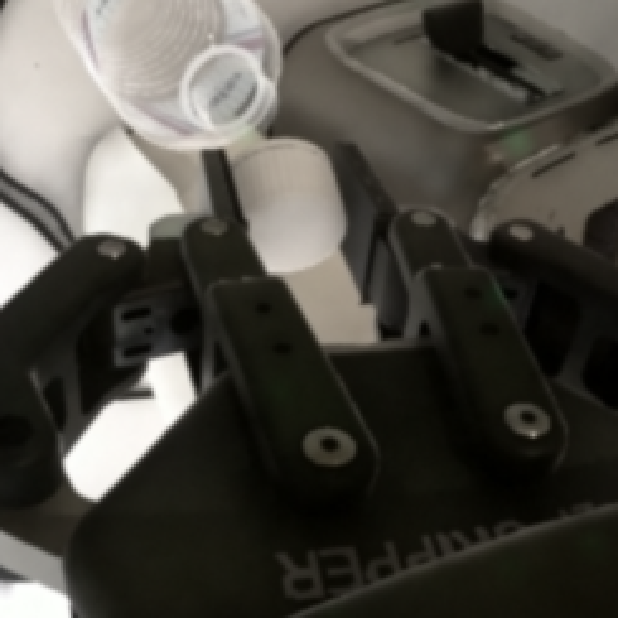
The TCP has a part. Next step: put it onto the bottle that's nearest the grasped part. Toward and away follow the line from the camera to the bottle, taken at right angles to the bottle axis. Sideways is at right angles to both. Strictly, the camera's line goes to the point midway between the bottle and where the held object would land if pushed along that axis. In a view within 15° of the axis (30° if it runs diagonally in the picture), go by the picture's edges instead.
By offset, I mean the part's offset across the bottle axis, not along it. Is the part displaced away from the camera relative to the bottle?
No

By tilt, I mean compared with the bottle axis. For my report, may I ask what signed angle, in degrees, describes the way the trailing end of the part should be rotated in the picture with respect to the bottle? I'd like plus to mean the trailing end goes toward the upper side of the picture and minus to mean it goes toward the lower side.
+22.7°

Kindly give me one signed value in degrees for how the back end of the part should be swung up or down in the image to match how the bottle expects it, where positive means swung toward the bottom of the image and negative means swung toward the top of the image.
-22.7°

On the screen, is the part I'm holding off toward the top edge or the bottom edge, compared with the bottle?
bottom

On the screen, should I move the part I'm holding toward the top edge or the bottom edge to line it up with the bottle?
top

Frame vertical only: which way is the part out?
Toward the bottom
